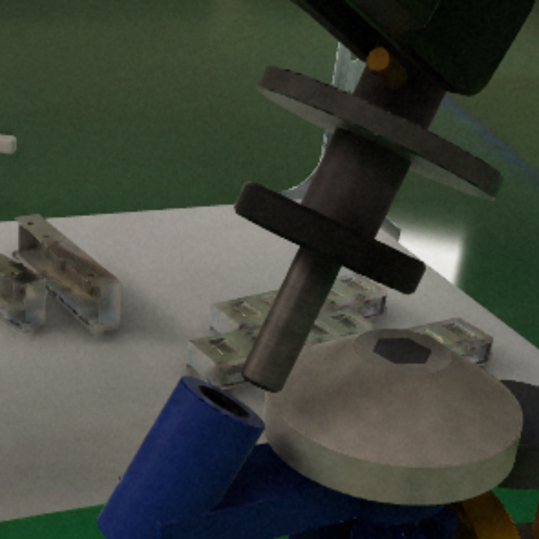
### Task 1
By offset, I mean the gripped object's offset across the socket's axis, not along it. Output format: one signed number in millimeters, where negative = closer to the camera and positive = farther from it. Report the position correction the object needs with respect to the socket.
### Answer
-3.4

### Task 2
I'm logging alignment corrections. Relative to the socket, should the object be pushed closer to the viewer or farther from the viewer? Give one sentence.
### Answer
It should be pushed closer to the viewer.

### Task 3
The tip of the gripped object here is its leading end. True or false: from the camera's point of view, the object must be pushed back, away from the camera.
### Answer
False

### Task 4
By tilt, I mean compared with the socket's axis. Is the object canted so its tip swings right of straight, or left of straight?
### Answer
Right

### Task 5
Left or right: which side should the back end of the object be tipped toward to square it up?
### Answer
Right

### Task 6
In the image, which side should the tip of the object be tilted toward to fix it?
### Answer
Left

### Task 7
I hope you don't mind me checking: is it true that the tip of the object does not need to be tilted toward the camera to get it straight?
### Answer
Yes

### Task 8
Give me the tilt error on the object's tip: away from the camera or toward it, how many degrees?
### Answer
Toward the camera, 3°

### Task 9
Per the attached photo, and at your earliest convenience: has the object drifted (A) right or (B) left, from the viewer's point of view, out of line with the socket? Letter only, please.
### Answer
A

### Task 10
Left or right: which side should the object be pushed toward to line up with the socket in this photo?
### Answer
left

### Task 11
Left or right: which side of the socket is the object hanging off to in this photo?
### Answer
right
